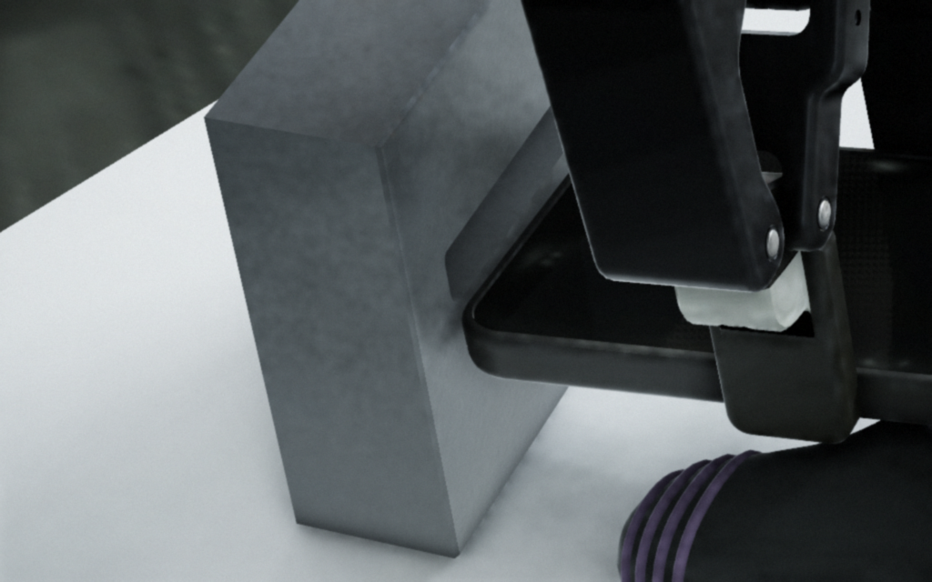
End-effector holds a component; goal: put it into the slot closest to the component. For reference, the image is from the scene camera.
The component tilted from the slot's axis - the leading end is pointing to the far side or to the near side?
Far side
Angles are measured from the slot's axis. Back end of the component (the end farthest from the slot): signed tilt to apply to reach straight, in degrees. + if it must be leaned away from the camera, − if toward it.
3°
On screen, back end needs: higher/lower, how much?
Lower, 5°
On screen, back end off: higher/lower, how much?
Higher, 5°
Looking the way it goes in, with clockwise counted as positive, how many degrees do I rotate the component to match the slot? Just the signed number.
-4
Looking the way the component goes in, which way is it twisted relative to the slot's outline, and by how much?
Clockwise, 4°
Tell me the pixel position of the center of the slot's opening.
(532, 163)
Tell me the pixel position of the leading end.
(528, 248)
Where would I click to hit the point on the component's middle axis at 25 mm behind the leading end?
(656, 259)
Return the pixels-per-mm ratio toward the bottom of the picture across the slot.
5.7
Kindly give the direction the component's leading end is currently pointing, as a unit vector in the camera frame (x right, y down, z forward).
[-0.88, -0.08, 0.46]
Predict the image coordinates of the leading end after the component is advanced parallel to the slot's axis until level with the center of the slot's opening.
(518, 246)
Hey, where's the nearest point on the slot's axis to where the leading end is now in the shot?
(542, 165)
